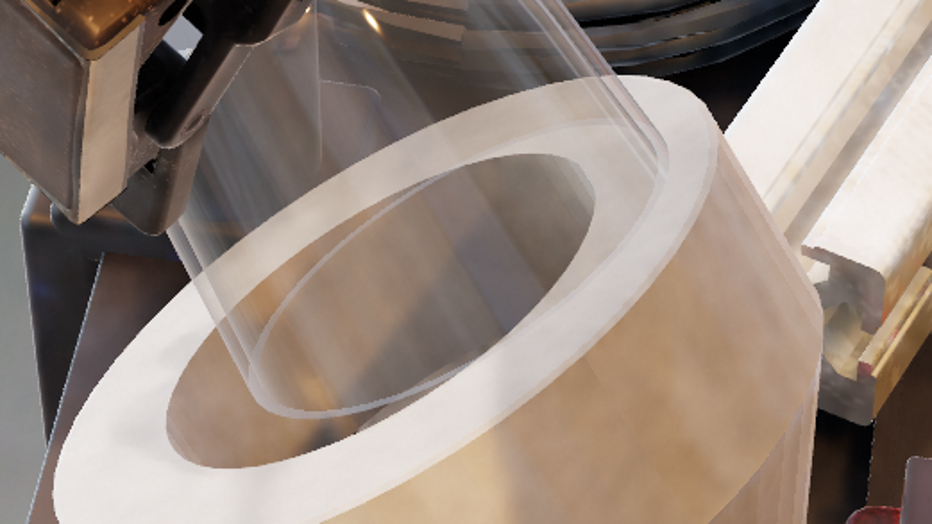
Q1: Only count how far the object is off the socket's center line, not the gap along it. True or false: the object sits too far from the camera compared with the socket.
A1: False
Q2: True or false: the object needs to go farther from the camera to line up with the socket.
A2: True
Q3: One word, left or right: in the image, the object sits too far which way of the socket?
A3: right
